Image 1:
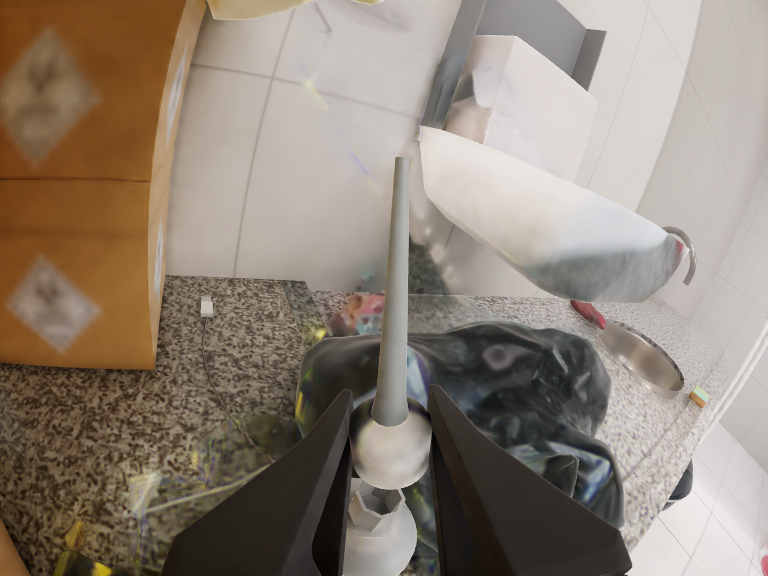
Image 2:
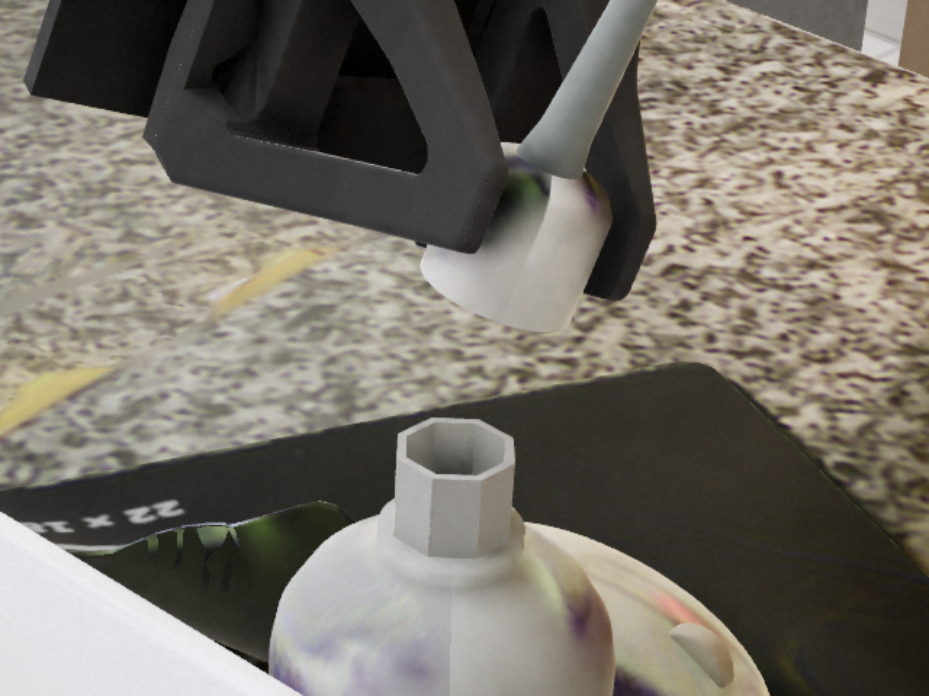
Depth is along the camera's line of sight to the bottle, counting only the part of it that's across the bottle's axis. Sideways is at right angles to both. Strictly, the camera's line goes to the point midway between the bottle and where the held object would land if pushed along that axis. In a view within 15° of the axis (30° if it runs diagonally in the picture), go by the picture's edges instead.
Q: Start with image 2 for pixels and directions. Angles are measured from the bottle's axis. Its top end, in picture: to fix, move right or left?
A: left
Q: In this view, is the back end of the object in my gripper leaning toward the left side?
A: No
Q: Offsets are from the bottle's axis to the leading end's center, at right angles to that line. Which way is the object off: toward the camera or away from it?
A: Away from the camera, 2.3 mm.
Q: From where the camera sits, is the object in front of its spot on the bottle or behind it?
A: behind
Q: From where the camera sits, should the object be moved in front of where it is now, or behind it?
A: in front
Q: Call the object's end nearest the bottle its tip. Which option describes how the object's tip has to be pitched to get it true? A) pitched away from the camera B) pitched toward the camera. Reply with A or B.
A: A
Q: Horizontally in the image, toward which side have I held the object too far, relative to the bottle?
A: The right.
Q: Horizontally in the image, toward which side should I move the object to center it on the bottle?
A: The left.
